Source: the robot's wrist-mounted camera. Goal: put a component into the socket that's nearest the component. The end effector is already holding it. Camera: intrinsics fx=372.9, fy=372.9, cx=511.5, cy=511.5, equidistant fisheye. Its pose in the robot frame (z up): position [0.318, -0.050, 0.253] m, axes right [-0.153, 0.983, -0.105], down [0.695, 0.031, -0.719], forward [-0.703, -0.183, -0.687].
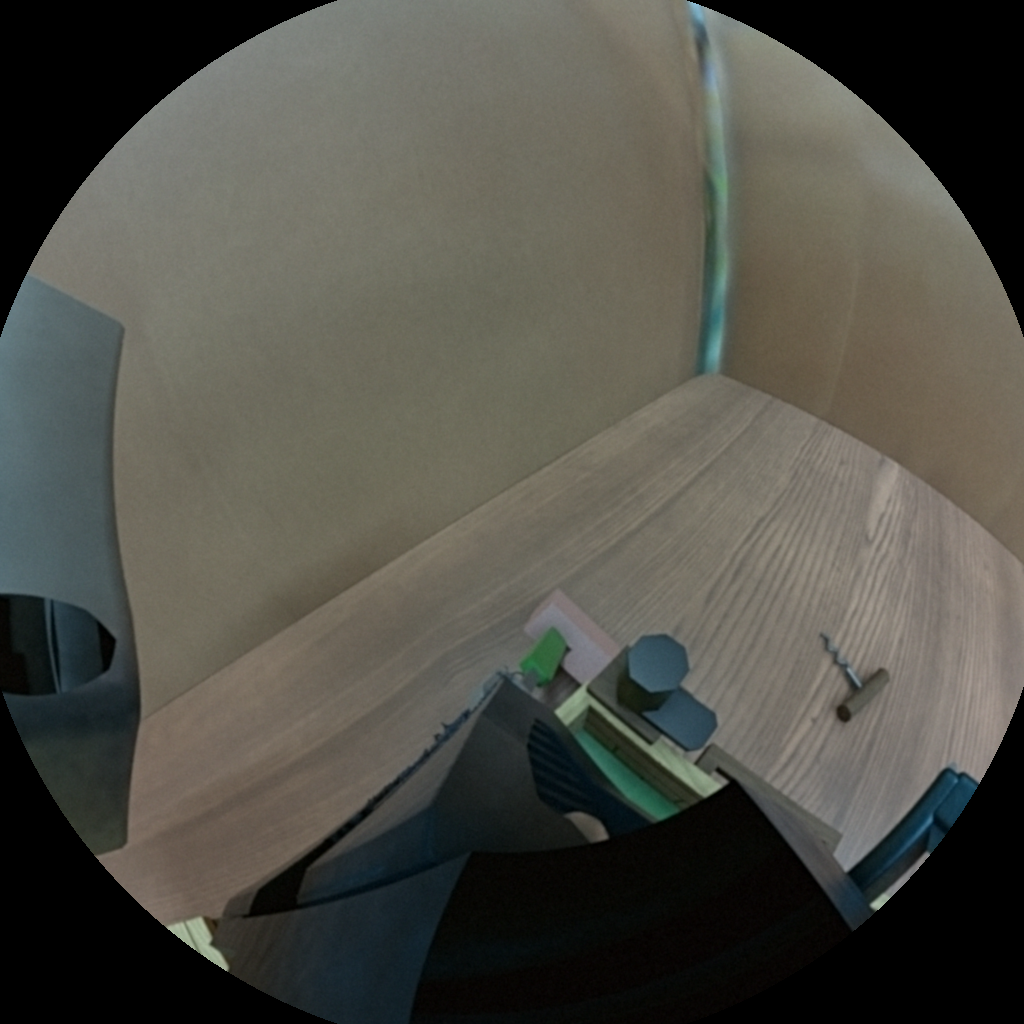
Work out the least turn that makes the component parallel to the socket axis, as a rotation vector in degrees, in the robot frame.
[-3, 3, 3]
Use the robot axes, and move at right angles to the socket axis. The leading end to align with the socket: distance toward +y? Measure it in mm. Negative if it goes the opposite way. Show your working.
Move to the right ≈ 2.3 mm, along [0.11, 0.99, -0.10]
Move further from the camera ≈ 5.7 mm, along [0.72, -0.15, -0.67]
y: 2.3 × 0.99 + 5.7 × -0.15 = 1.4 mm
Answer: 1.4
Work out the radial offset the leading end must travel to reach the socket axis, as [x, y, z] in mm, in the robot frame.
[4.4, 1.4, -4.1]
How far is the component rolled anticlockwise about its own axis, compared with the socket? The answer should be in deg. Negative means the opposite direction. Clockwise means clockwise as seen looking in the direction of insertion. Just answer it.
-6
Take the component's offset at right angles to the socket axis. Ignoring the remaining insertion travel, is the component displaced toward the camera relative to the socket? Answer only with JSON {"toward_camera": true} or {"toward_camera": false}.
{"toward_camera": true}
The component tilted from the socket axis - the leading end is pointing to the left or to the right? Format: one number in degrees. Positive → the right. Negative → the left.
4
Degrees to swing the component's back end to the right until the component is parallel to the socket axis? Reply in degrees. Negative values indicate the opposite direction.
4
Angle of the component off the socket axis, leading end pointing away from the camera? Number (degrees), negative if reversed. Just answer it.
3
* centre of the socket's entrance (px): [558, 646]
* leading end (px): [556, 637]
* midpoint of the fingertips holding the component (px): [506, 709]
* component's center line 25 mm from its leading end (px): [548, 649]
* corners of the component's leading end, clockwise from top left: [545, 633], [554, 626], [566, 641], [557, 647]
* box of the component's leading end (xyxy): [545, 626, 566, 647]
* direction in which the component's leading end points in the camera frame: [0.24, 0.11, 0.96]
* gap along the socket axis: 3.7 mm
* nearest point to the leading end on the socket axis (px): [558, 648]
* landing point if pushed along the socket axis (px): [556, 635]
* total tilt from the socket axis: 5°
